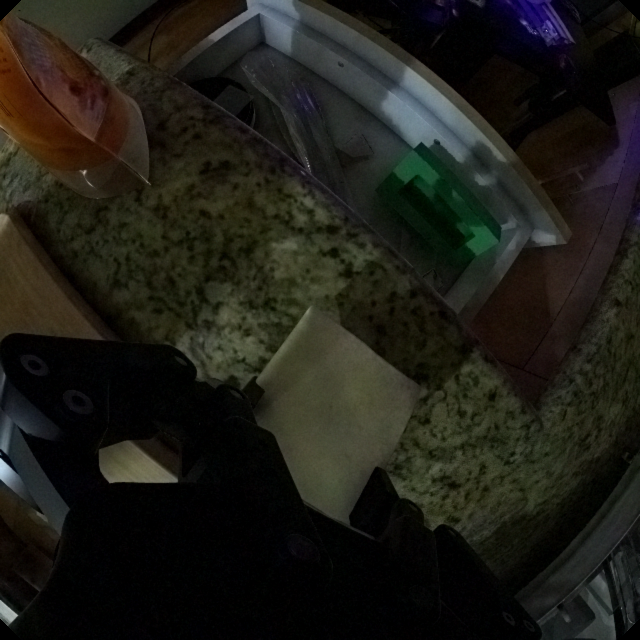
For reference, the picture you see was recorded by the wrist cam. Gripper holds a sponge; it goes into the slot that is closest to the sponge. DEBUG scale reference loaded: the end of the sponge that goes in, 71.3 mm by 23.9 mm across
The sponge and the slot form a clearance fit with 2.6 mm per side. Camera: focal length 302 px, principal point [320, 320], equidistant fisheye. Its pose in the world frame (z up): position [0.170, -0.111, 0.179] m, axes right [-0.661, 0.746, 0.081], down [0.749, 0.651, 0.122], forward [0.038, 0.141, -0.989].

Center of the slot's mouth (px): [437, 213]
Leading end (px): [360, 353]
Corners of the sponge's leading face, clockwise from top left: [312, 302], [424, 385], [399, 395], [299, 322]
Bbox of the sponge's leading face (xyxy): [299, 302, 424, 395]
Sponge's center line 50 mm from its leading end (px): [311, 437]
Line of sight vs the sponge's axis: 59 deg
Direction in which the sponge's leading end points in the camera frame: [0.49, -0.69, 0.53]
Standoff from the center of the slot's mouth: 164.4 mm
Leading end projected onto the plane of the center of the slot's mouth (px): [439, 209]
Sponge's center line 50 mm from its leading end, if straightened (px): [310, 437]
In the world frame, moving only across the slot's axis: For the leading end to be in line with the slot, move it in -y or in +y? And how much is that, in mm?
+y, 1.6 mm
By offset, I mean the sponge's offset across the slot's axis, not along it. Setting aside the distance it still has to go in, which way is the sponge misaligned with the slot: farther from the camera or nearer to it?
Nearer
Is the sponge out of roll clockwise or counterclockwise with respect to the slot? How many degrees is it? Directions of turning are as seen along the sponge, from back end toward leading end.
Counterclockwise, 8 deg
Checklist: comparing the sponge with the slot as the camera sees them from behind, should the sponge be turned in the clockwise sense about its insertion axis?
Yes
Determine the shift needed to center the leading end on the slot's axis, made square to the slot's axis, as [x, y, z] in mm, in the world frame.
[2.1, 1.6, -3.2]
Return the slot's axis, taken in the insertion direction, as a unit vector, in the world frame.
[-0.83, 0.00, -0.55]
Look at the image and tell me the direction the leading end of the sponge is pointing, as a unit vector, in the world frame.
[-0.82, 0.00, -0.57]
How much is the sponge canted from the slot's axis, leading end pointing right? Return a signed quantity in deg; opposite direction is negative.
-1
